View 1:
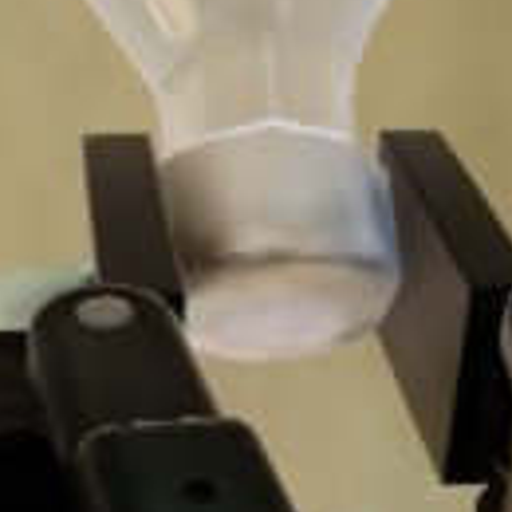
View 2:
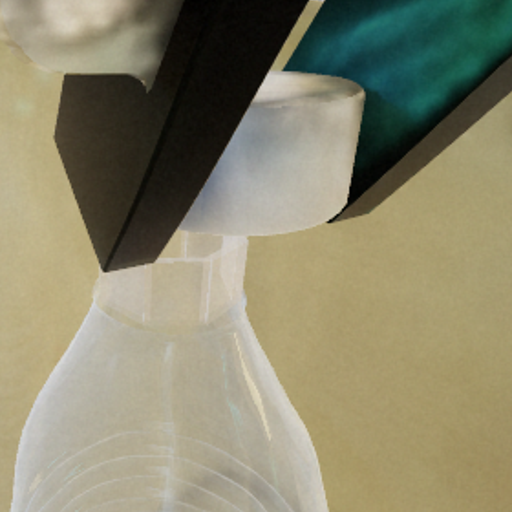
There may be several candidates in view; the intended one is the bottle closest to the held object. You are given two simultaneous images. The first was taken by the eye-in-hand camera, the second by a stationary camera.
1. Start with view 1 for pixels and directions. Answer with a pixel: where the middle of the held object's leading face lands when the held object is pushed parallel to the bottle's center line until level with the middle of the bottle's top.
(255, 127)

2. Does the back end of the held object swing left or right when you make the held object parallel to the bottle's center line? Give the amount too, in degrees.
0°

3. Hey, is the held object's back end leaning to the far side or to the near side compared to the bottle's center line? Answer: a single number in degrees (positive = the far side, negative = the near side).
1

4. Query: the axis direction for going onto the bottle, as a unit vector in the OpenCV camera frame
[0.00, -0.77, 0.63]

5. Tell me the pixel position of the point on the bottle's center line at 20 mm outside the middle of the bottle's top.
(275, 329)

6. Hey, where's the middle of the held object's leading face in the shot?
(261, 193)

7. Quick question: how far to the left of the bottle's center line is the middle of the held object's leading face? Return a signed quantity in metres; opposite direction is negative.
0.000

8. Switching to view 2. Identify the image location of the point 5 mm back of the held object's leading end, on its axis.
(226, 158)

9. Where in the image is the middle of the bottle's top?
(169, 229)

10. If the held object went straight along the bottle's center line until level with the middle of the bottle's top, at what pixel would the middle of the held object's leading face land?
(217, 253)

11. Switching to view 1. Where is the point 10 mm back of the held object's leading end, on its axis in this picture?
(269, 276)

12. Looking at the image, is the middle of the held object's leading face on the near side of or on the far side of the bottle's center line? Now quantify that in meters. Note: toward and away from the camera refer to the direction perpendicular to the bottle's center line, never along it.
0.010 m to the near side

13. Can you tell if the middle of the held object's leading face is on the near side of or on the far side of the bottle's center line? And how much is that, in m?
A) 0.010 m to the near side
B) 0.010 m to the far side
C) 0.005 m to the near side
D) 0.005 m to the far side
A

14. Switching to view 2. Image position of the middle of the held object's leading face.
(223, 195)

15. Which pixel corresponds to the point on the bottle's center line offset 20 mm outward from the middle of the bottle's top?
(175, 94)

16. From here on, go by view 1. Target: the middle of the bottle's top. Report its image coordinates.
(262, 173)
